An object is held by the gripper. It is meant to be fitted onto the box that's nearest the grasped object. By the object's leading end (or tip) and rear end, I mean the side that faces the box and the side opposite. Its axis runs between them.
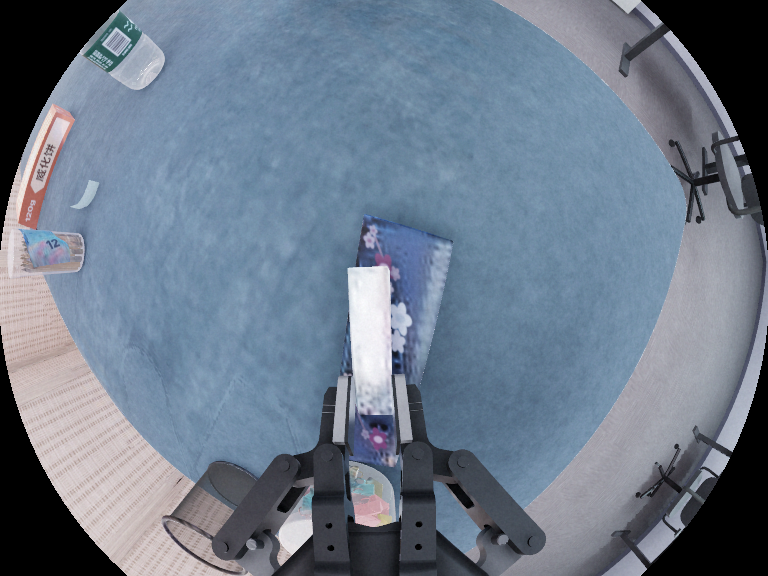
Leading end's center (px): (371, 342)
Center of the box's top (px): (381, 360)
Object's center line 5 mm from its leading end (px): (371, 345)
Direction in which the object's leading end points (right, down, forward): [-0.02, -0.06, 1.00]
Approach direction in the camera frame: [-0.01, -0.07, 1.00]
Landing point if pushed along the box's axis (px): (372, 335)
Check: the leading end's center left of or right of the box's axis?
Left
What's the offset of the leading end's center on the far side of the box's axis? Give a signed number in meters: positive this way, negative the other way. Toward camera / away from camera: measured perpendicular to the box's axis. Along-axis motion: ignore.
-0.0156
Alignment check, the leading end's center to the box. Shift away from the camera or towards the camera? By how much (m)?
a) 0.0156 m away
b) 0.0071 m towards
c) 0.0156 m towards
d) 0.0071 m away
a
